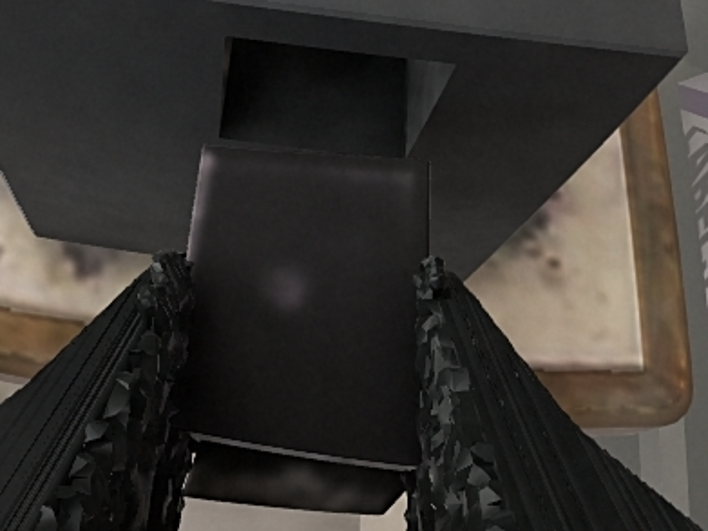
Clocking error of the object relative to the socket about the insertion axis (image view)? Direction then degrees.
CCW 8 deg
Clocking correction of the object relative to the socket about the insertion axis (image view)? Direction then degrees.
CW 8 deg
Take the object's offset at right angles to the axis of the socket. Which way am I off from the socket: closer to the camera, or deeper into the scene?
Deeper into the scene.
